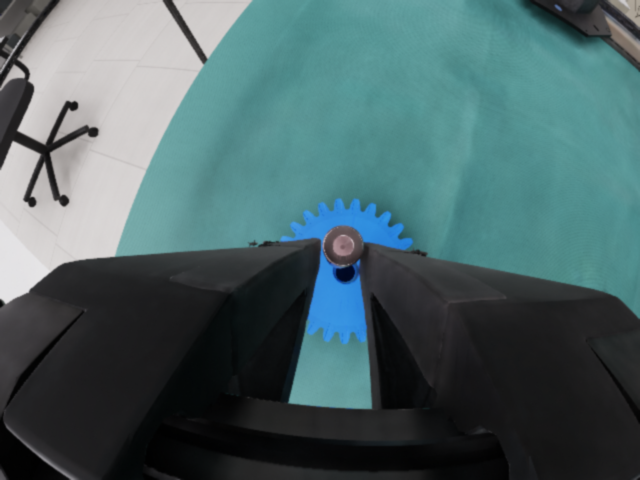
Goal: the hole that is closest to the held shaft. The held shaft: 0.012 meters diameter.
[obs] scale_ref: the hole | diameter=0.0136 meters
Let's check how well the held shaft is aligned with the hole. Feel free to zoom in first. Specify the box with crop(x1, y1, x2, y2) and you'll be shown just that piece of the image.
crop(290, 210, 390, 310)
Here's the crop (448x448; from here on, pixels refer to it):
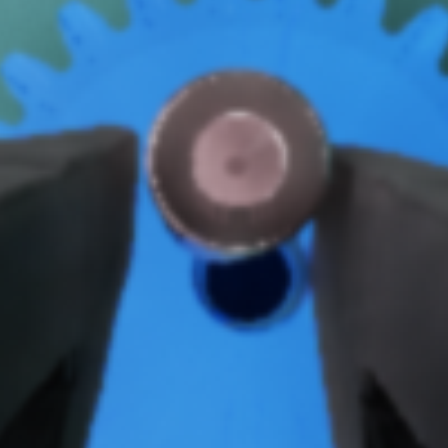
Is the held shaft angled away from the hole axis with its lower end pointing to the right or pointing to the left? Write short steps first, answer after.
Lower end at (221,202)
50 mm back along its center line: (238,160)
If it were straight, that would be at (216,141)
The difference has a component of 22.6 px to the right
At about 15.78 px/mm, that's 22.6 / 15.78 = 1.4 mm
Its top leans asin(1.4 / 50) = 2° that way, so its lower end points to the left
=> left
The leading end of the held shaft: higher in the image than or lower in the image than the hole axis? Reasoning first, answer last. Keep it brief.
Lower end at (221,202), hole at (252,271)
Gap along the axis ≈ 26.6 mm
Pushed straight in, it lands at (222,219)
Its miss has a component of 52.7 px toward the top of the picture
Scale that way ≈ 8.24 px/mm
Offset = 52.7 / 8.24 = 6.4 mm
=> higher
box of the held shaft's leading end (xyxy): [161, 143, 279, 261]
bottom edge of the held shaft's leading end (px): (221,261)
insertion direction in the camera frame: [0.07, 0.13, 0.99]
